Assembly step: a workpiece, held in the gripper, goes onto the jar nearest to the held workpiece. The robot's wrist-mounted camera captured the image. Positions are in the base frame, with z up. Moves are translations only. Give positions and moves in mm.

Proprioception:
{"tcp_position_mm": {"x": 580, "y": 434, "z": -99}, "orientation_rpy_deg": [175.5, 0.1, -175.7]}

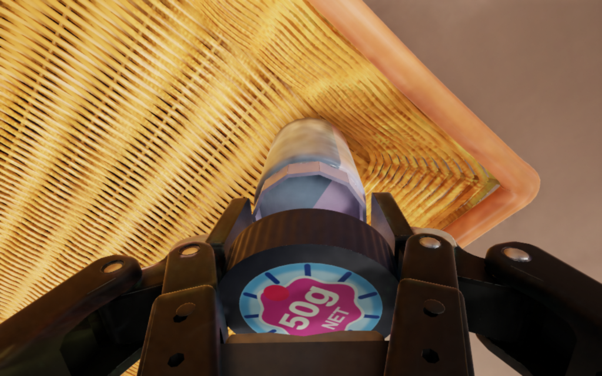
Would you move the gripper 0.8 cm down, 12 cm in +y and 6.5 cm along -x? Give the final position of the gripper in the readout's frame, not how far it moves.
{"x": 515, "y": 554, "z": -107}
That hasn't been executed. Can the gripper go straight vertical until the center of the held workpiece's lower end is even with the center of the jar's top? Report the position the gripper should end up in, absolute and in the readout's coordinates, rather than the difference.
{"x": 580, "y": 434, "z": -126}
